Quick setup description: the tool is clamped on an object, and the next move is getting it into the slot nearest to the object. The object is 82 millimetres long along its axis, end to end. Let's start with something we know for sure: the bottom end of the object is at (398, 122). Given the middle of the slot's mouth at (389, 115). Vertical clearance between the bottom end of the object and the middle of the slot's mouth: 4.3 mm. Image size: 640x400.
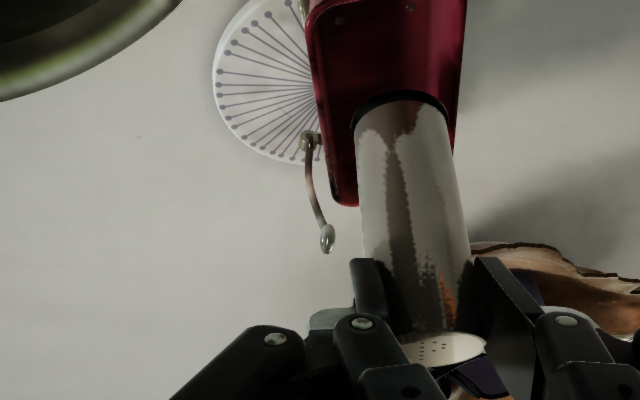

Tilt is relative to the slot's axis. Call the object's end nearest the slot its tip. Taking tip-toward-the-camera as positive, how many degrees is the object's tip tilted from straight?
3 degrees
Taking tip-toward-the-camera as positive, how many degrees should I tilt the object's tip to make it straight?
-3 degrees
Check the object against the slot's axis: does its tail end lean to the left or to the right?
left
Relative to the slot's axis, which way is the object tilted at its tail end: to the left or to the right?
left
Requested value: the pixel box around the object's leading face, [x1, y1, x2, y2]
[350, 88, 447, 152]
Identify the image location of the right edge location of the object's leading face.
(447, 111)
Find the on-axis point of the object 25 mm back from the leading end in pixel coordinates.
(406, 180)
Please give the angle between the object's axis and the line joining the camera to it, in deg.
50
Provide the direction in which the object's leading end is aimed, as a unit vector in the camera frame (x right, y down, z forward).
[-0.03, -0.84, 0.54]
